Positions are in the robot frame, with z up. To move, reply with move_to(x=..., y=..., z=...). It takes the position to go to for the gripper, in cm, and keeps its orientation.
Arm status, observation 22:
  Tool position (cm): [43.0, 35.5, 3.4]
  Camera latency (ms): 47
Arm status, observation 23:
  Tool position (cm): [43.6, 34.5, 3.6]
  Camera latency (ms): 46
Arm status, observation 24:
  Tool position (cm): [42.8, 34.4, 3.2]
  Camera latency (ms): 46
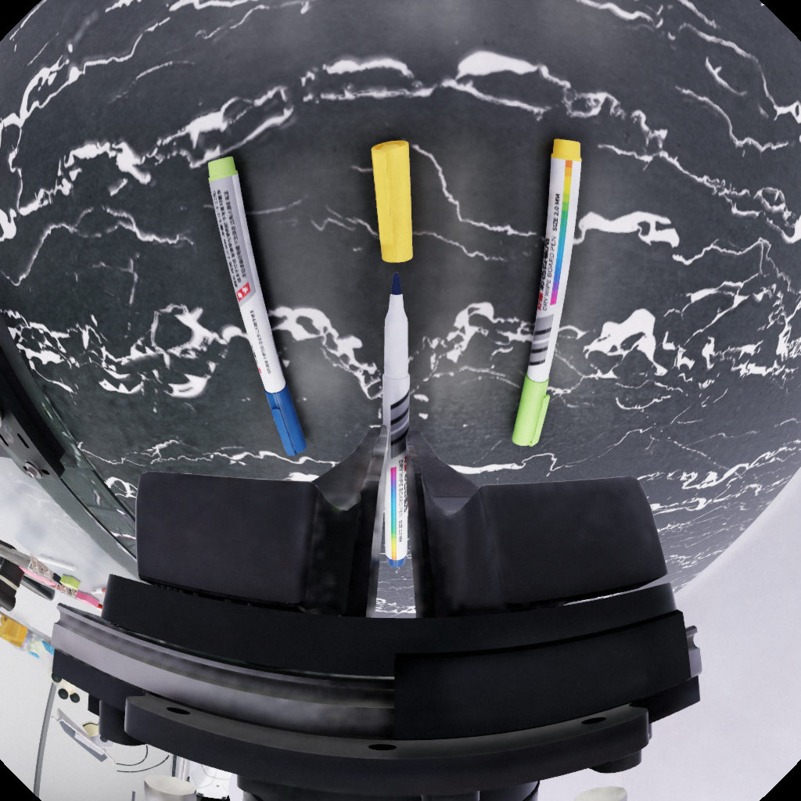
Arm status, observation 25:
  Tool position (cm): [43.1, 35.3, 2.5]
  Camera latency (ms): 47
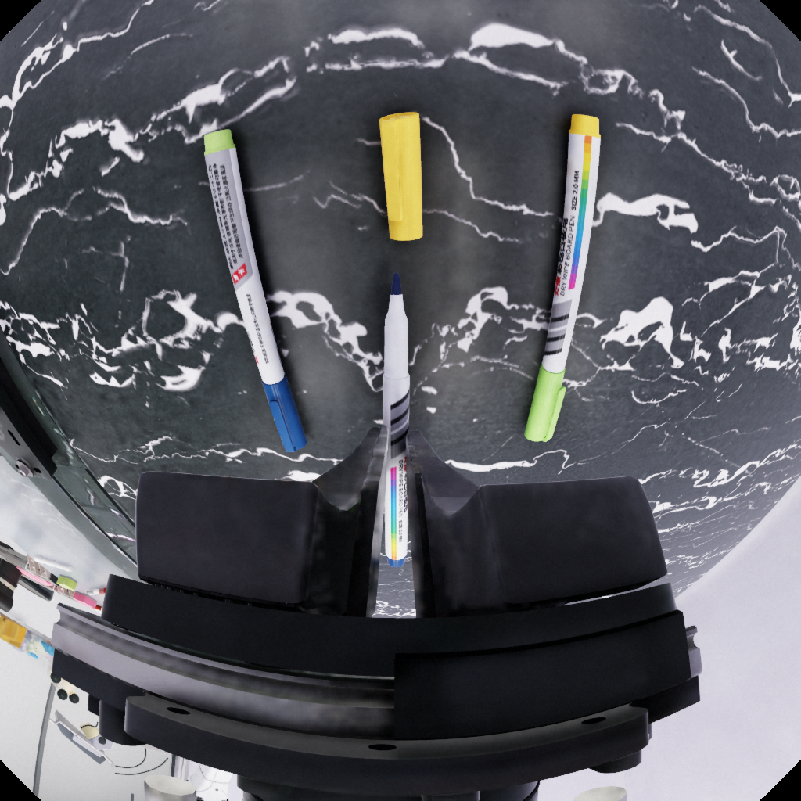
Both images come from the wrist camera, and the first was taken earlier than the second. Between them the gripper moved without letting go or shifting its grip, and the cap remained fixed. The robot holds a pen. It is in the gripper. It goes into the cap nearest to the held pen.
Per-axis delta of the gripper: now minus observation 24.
[0.3, 0.9, -0.7]
